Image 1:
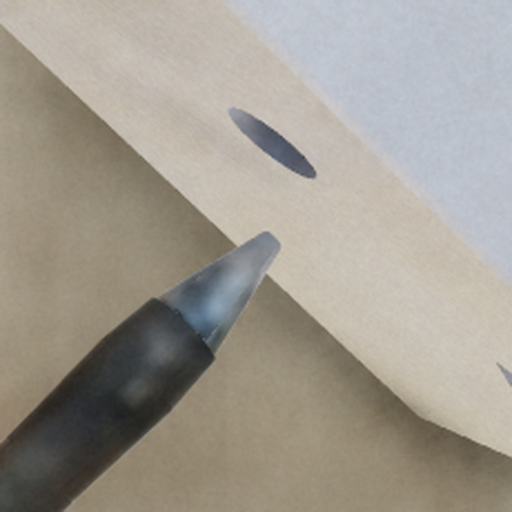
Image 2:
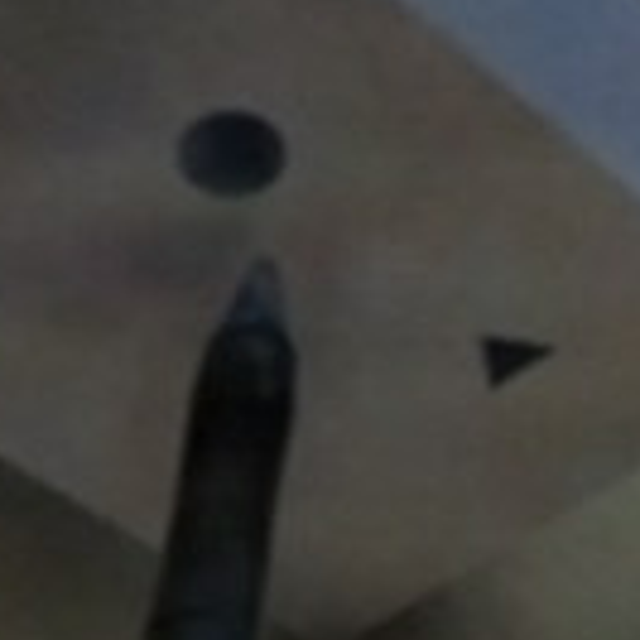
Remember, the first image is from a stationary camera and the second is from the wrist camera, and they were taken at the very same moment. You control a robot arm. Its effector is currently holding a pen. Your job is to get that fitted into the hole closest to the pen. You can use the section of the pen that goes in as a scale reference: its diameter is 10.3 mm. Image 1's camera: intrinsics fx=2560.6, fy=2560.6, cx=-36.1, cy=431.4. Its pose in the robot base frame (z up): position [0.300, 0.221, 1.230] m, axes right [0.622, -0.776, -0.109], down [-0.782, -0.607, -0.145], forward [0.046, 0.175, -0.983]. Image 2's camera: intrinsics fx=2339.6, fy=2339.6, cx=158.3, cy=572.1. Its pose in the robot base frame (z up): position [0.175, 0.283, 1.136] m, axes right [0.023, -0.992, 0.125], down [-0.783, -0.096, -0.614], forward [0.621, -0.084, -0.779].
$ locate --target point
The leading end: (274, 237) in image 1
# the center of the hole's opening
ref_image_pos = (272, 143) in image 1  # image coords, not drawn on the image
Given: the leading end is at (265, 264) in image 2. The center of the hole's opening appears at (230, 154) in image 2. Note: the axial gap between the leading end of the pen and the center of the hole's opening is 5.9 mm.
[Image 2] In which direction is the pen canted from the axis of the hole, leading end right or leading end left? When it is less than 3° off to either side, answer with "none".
Right

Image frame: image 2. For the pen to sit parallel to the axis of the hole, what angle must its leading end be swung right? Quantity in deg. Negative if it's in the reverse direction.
-6

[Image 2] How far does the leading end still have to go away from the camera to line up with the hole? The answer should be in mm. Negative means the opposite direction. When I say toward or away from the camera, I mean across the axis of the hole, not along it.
-9.4

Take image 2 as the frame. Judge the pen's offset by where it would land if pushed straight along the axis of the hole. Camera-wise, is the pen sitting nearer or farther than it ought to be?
farther

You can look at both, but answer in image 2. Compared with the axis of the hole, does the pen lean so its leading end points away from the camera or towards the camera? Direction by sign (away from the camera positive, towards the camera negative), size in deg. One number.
1
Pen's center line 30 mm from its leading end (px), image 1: (68, 445)
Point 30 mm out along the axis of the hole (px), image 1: (85, 378)
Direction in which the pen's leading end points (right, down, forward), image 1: [0.70, -0.71, 0.03]
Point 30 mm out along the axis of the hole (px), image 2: (229, 373)
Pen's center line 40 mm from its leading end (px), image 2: (219, 565)
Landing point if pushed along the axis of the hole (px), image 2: (265, 224)
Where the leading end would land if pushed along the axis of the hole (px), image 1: (309, 193)

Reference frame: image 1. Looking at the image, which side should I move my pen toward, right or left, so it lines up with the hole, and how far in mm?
Left, 6.1 mm

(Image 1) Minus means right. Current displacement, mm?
-6.1 mm
